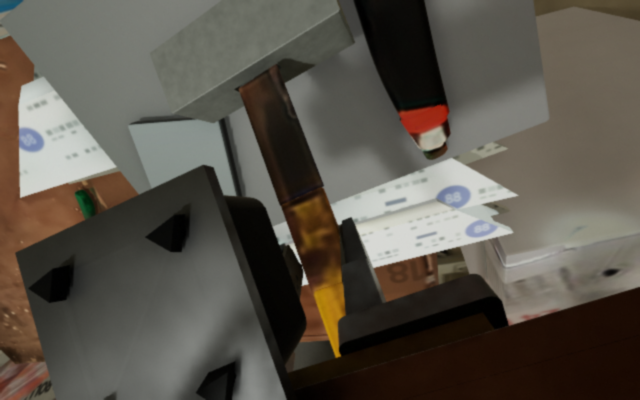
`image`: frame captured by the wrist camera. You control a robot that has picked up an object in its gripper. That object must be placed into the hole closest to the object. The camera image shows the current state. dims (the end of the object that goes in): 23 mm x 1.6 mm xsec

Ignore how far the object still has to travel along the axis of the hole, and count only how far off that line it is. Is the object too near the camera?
Yes

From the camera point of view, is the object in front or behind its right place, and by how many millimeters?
In front, 13 mm

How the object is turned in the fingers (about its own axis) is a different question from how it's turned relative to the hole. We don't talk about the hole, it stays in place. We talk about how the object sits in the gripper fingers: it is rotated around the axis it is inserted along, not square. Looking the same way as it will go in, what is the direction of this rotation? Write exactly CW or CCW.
CCW

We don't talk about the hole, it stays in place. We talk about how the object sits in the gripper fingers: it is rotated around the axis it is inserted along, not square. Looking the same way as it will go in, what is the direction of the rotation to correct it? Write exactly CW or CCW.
CW

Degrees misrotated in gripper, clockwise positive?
-9.4°

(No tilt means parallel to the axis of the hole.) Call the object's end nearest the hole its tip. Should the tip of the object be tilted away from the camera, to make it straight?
No

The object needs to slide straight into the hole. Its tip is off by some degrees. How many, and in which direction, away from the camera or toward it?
7.3 degrees, away from the camera.

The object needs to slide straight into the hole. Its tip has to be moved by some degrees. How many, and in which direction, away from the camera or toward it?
7.3 degrees, toward the camera.
